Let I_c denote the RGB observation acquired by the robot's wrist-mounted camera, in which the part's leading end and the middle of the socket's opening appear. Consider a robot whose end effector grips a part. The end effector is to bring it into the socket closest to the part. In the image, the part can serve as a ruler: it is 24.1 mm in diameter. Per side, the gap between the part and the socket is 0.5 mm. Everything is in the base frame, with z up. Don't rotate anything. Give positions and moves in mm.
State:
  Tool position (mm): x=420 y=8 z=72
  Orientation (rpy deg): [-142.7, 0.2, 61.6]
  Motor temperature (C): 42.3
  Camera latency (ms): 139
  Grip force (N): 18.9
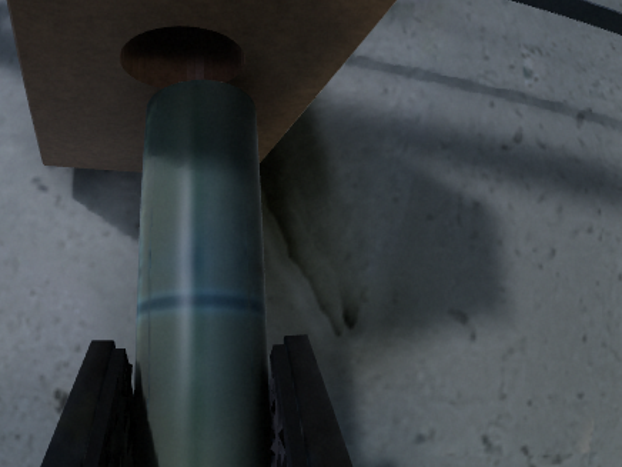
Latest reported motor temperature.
42.3 C
